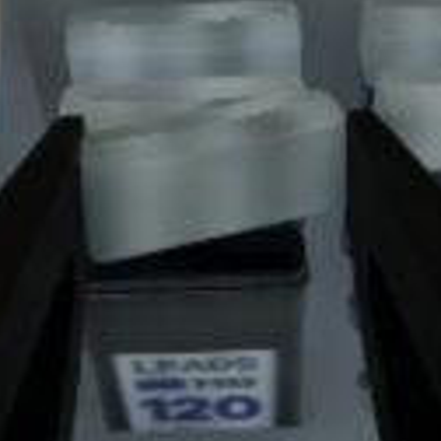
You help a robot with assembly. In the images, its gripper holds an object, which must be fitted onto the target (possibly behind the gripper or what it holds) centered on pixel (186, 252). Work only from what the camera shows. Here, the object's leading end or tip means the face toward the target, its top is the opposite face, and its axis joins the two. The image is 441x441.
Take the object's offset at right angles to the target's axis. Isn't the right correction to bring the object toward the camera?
No

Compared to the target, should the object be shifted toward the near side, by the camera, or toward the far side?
Toward the far side, 2 mm.

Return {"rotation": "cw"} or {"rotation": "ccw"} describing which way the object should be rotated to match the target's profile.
{"rotation": "cw"}

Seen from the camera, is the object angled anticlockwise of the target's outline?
Yes

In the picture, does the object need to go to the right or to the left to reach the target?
It needs to go to the left.

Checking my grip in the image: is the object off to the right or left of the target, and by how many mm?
Right, 4 mm

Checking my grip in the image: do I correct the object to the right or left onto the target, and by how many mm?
Left, 4 mm

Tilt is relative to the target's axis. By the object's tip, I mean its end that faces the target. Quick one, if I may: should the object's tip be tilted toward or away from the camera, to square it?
Away

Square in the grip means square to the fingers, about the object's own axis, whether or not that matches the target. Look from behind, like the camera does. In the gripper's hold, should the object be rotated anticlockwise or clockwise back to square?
It should be rotated clockwise by 16 degrees.

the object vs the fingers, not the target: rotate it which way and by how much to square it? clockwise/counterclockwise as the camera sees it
clockwise, 16°
